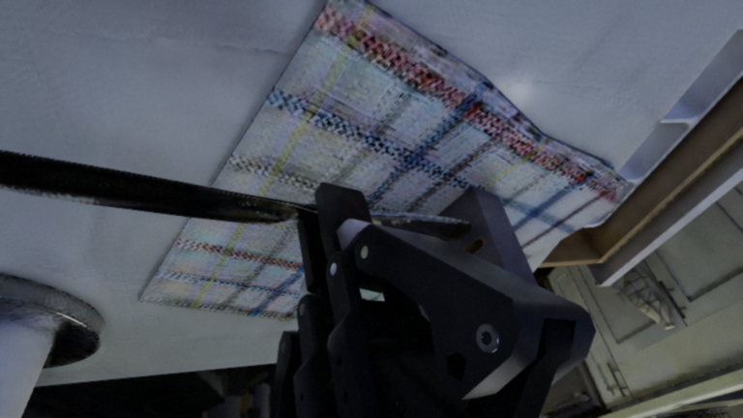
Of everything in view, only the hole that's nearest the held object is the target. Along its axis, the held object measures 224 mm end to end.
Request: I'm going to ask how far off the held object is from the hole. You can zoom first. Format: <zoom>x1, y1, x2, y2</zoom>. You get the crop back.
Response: <zoom>340, 150, 500, 310</zoom>
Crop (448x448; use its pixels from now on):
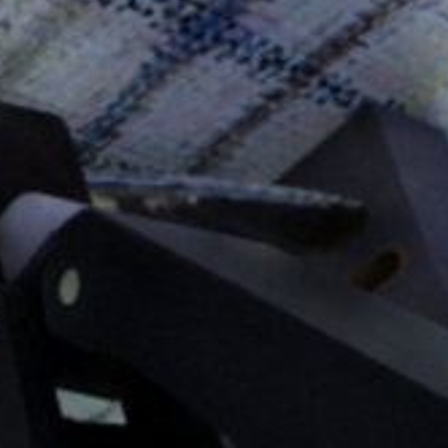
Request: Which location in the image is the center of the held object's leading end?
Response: (350, 232)
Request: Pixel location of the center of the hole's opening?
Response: (363, 281)
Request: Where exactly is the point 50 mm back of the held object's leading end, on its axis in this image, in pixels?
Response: (184, 206)
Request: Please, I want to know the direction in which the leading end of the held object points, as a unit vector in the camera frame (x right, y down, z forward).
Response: [0.78, 0.13, 0.62]
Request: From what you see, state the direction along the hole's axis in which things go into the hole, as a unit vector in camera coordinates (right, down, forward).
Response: [0.82, 0.27, 0.50]
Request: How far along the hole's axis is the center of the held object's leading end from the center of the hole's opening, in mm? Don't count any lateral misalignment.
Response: 1.9 mm
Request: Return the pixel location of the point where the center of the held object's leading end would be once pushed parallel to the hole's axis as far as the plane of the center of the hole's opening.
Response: (356, 234)
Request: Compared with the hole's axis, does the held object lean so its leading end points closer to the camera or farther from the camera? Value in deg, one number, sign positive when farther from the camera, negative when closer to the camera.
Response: 8
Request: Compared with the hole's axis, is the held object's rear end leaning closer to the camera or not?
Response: yes
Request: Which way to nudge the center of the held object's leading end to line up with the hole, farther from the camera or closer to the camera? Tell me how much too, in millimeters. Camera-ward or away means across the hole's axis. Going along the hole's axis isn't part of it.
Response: closer, 6.2 mm
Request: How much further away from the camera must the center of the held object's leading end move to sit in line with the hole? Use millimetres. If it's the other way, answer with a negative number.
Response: -6.2
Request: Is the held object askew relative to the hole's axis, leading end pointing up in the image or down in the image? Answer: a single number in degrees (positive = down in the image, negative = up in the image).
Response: -7
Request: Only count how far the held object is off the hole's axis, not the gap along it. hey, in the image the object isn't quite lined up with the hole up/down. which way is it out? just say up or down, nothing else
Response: up
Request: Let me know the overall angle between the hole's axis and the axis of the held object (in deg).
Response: 11°
